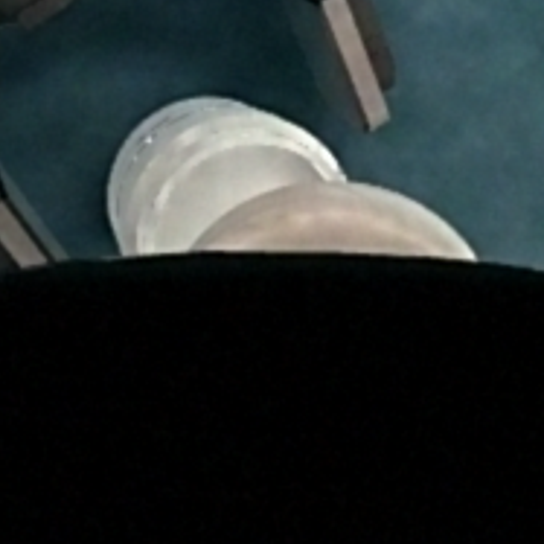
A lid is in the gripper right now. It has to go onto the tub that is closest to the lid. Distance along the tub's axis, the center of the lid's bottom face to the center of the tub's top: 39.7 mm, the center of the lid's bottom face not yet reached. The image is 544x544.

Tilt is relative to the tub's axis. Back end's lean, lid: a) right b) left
b
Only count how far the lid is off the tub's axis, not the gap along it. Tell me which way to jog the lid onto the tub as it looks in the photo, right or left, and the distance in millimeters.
Left, 2.3 millimeters
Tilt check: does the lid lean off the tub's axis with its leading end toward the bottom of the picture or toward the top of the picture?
Up
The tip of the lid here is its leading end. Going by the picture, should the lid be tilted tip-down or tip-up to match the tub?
tip-down
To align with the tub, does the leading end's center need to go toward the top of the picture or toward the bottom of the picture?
Up
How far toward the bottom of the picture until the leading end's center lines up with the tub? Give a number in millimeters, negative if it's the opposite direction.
-6.4
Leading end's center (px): [329, 344]
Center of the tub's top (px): [253, 244]
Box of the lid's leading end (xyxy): [160, 179, 497, 486]
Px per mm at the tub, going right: 4.9
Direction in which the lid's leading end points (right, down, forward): [0.02, -0.32, 0.95]
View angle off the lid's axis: 25 deg
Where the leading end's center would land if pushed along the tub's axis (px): [265, 274]
